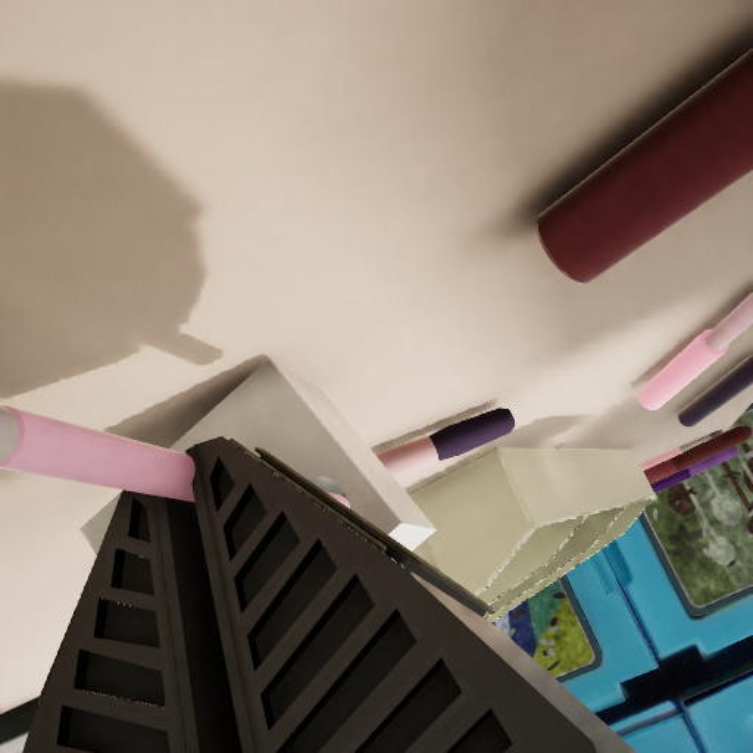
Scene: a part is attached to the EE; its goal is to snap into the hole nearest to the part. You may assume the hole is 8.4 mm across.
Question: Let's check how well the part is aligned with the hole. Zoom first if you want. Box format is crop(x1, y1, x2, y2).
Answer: crop(290, 420, 480, 610)
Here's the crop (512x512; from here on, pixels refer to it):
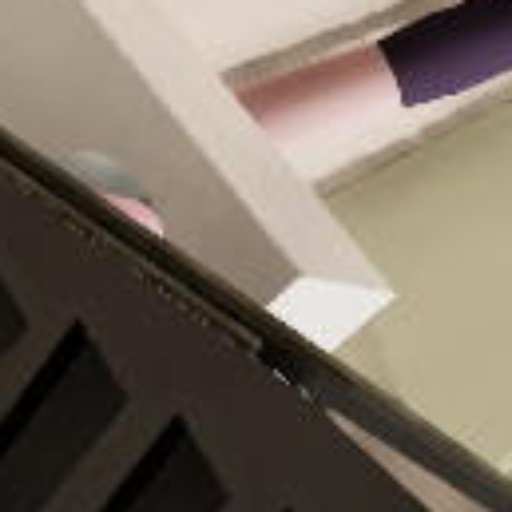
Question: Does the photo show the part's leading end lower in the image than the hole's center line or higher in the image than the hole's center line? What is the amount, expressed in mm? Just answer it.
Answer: Lower, 0.3 mm
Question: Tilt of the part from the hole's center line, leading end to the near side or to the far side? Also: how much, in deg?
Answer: Hard to tell from this view: somewhere between 10.0° to the near side and 27.0° to the far side. I'd look again from closer, or from another side.
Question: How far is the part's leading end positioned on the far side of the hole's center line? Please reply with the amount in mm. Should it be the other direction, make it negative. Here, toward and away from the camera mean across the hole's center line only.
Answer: -4.8
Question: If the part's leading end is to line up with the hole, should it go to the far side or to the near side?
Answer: Far side
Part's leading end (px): [129, 243]
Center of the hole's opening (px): [80, 228]
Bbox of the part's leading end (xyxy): [91, 201, 168, 285]
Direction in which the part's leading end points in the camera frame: [0.34, 0.24, 0.91]
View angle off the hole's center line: 18.7°
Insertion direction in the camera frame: [0.25, 0.21, 0.95]
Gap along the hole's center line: 5.9 mm
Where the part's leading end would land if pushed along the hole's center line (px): [161, 249]
